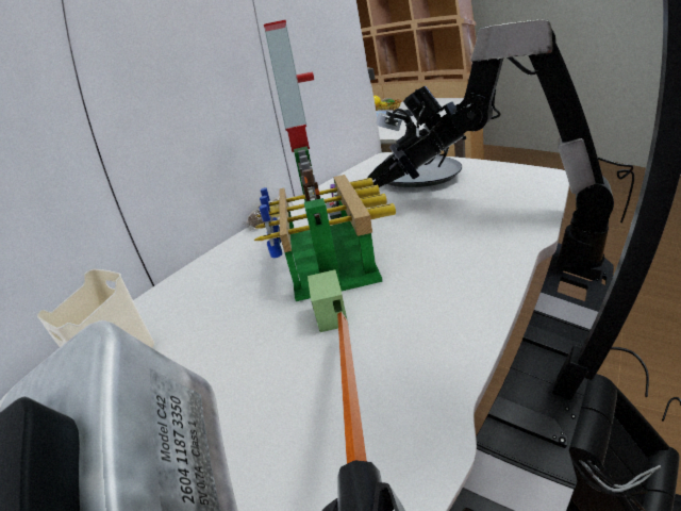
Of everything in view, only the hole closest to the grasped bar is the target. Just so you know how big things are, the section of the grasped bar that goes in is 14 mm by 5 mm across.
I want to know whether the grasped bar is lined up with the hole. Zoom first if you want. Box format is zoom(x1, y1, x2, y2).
zoom(270, 250, 380, 360)
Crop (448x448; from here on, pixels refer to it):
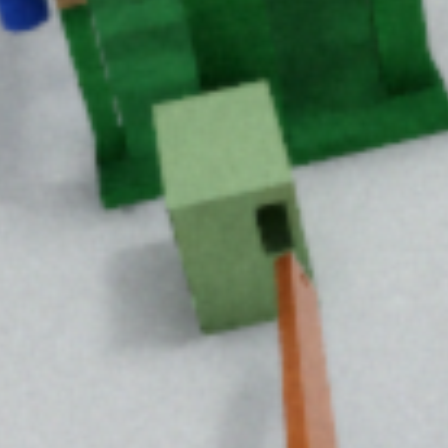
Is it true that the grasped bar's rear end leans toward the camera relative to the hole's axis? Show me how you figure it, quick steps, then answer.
If it were straight, the grasped bar would be seen about 40° from end-on
It's seen about 19° from end-on
Its rear end leans 40 - 19 = 21° toward the camera, so its leading end points away from the camera
Final answer: Yes
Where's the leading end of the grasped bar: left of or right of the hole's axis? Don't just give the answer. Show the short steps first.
Leading end at [294, 260], hole at [274, 228]
Gap along the axis ≈ 13.8 mm
Pushed straight in, it lands at [286, 231]
Its miss has a component of 11.3 px right
Scale that way ≈ 3.42 px/mm
Offset = 11.3 / 3.42 = 3.3 mm
Final answer: Right
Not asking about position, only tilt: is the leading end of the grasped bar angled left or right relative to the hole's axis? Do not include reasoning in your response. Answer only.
Right
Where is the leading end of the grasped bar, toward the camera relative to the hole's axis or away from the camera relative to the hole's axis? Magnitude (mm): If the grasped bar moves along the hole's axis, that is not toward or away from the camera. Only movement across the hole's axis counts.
Away, 2.2 mm
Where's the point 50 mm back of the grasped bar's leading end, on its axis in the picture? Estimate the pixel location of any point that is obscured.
[300, 323]
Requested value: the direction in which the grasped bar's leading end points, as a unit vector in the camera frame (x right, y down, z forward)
[-0.03, -0.16, 0.99]
